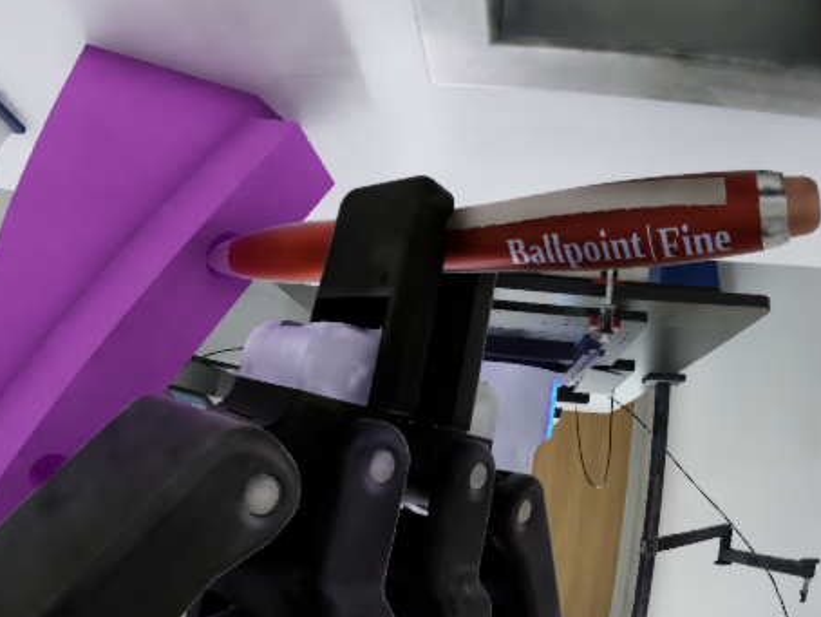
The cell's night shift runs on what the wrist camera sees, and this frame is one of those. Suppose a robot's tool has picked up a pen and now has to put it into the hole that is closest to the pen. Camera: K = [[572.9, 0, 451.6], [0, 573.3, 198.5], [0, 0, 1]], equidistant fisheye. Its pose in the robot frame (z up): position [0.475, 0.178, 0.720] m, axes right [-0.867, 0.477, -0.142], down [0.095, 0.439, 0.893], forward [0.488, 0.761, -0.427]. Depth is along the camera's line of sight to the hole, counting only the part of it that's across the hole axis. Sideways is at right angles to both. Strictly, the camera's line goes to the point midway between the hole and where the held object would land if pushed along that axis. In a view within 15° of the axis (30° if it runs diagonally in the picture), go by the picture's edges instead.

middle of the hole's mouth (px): (227, 257)
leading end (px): (211, 258)
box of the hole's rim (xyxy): [205, 231, 249, 281]
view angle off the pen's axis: 32°
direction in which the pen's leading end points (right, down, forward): [-0.82, 0.11, 0.56]
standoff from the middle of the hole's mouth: 1.7 mm
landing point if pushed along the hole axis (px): (208, 257)
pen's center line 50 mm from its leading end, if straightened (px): (336, 315)
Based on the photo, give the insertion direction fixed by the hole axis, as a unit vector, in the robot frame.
[0.96, 0.00, -0.27]
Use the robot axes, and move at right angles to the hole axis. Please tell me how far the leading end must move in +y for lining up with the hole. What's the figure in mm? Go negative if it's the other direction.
5.6
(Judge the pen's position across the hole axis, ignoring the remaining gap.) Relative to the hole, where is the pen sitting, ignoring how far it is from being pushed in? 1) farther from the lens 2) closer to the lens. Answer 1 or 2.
2
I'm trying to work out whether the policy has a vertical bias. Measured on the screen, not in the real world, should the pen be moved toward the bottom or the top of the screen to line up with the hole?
Top
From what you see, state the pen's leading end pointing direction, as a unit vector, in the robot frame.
[1.00, 0.08, -0.03]
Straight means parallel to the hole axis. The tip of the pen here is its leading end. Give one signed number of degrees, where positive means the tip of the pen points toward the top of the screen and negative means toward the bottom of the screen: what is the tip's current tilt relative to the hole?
-14
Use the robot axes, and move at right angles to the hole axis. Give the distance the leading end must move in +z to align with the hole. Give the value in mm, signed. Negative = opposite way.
-2.4
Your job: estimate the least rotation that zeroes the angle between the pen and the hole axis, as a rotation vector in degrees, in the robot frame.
[-1, 14, -4]
